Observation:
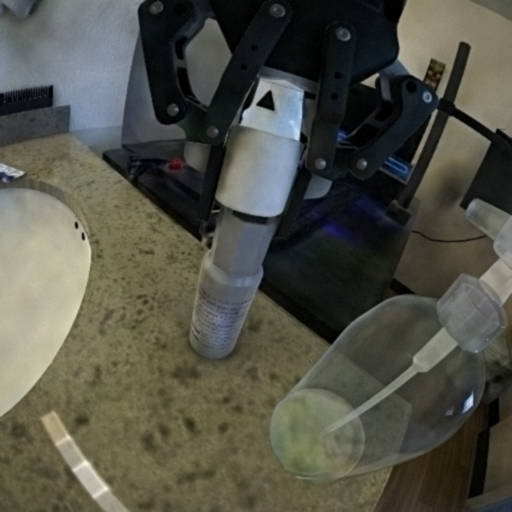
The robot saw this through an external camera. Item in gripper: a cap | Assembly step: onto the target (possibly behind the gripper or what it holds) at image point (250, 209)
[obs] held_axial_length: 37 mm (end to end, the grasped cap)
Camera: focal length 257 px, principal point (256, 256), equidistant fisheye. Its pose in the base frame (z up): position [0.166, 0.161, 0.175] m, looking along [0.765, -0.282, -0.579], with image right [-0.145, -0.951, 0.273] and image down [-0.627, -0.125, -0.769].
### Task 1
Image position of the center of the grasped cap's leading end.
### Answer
(247, 203)
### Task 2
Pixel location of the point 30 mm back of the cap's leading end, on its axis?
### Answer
(263, 145)
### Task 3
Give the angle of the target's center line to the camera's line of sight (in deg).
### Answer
64 degrees
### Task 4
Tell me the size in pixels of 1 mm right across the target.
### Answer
2.0
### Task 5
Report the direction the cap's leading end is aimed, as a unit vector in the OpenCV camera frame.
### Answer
[-0.26, 0.84, 0.48]
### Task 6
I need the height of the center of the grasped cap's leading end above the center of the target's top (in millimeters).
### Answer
2.8 mm
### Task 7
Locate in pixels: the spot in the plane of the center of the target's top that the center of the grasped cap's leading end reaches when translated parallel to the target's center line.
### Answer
(246, 208)
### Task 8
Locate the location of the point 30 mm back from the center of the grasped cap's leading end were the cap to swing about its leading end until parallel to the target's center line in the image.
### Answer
(265, 146)
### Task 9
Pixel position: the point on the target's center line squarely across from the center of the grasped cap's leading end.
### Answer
(251, 204)
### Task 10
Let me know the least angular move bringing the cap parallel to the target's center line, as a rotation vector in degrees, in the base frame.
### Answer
[0, -7, 0]
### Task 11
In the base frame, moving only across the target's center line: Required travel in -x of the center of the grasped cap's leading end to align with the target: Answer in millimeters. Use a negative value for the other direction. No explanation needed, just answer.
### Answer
0.8
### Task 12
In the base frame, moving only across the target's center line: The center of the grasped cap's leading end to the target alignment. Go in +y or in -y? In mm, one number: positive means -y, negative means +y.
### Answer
2.0
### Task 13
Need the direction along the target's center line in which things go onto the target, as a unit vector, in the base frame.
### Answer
[0.00, 0.00, -1.00]
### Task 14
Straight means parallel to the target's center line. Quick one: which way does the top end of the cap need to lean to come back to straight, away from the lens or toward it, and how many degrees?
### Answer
Toward the lens, 7°
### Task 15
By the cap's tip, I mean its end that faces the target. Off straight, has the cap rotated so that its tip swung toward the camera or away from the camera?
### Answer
Toward the camera
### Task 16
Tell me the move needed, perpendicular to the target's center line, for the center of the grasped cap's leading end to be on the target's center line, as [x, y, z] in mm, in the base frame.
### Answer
[-0.8, -2.0, 0.0]
